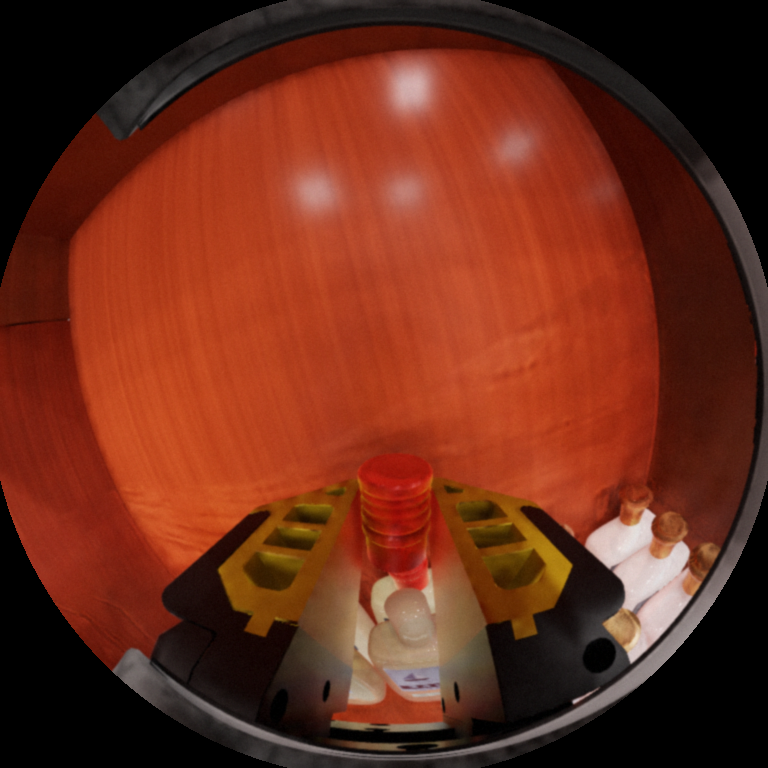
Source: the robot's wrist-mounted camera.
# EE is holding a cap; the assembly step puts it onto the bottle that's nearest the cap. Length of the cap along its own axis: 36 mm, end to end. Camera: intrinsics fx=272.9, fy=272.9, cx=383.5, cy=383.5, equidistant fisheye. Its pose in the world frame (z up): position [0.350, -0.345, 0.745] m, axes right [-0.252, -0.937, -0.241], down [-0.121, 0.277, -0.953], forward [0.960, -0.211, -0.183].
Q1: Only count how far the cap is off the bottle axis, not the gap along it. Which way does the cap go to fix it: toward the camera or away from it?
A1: Toward the camera, 1.7 mm.
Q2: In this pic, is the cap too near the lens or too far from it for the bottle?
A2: Too far
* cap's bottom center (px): (396,553)
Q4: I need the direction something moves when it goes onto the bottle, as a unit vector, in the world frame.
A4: [0.00, 0.00, -1.00]
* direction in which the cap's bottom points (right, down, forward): [0.04, 0.98, 0.18]
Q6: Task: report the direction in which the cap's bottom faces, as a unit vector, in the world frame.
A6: [0.05, 0.20, -0.98]
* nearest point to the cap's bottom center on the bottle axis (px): (387,559)
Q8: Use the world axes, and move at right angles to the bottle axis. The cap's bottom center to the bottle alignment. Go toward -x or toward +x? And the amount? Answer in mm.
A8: 1.5 mm -x
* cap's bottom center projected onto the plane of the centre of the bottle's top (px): (412,598)
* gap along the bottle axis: 31.9 mm
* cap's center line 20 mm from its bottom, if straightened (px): (383,513)
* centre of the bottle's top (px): (405,603)
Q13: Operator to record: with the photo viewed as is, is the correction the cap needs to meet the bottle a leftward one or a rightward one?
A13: Leftward
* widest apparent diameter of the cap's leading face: 58 px
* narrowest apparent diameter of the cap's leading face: 39 px
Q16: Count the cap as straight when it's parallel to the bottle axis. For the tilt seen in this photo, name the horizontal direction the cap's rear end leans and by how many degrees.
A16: Right, 12°
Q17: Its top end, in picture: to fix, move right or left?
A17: left
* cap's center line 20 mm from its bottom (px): (396,511)
